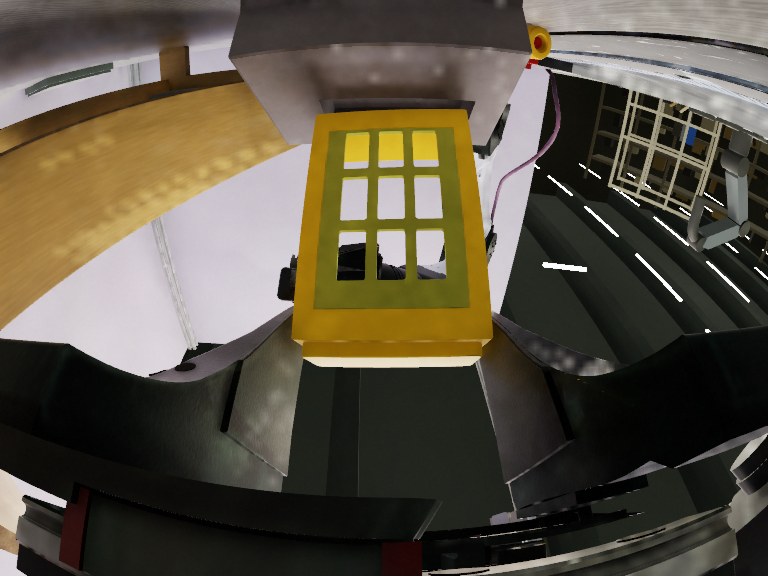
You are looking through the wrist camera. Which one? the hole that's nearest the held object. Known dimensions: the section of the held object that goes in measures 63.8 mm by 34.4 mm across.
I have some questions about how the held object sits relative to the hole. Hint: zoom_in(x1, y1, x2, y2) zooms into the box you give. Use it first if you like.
zoom_in(200, 40, 640, 480)
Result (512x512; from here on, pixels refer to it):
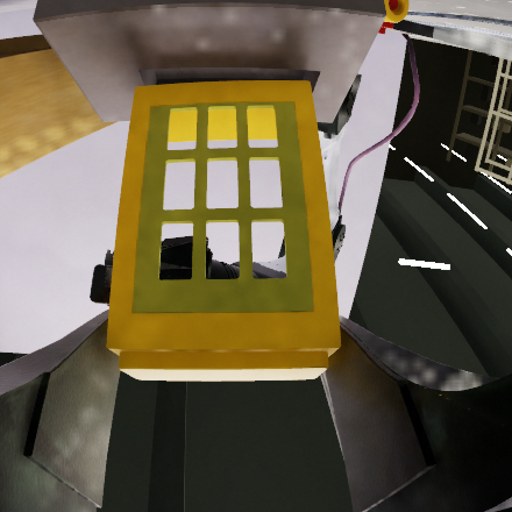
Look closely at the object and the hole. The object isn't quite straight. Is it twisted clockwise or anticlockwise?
anticlockwise
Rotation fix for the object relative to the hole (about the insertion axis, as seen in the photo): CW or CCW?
CW
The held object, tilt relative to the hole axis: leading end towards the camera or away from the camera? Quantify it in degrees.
away, 15.1°
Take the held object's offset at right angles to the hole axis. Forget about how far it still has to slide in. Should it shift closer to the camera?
No
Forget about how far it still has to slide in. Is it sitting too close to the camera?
Yes
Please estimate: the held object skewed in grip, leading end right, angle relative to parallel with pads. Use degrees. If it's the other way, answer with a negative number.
1.1
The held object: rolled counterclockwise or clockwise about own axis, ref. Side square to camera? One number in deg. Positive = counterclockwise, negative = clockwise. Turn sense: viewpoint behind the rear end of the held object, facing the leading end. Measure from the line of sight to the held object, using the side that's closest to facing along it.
2.9
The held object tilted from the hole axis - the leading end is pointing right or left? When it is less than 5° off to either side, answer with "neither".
neither
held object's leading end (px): [223, 111]
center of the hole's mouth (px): [229, 91]
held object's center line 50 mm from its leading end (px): [223, 225]
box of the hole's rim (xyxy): [137, 69, 320, 114]
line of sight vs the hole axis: 61.3°
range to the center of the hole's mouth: 18.4 cm
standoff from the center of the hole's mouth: 11.0 mm
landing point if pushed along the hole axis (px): [224, 87]
